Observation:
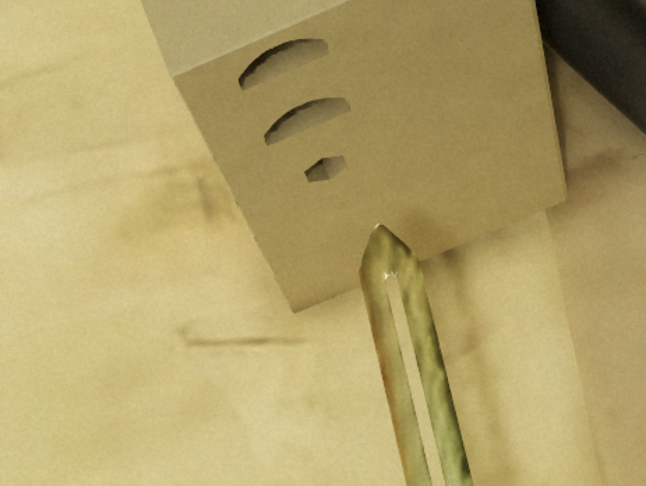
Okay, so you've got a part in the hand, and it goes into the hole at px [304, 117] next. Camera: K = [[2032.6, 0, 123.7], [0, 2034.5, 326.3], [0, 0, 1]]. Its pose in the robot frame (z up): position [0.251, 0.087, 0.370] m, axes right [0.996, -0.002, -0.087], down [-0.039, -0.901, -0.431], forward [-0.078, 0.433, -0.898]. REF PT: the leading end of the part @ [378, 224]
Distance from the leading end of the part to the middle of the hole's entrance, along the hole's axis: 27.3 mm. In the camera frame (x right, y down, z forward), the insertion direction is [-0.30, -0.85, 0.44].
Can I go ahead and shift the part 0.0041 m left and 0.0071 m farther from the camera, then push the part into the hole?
Not yet. Tilt the part's tail end 9.4° right, pivoting on its leading end. Then make that move, and push it straight in.
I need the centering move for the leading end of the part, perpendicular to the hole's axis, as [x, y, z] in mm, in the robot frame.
[-2.5, -0.8, -7.8]
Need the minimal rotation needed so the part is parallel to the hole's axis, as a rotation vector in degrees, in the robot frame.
[-3, -1, 9]
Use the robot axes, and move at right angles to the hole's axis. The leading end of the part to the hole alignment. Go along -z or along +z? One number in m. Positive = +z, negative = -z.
-0.0078
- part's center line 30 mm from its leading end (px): [418, 398]
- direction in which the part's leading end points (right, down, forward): [-0.16, -0.91, 0.39]
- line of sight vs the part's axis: 65.8°
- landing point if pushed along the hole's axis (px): [319, 87]
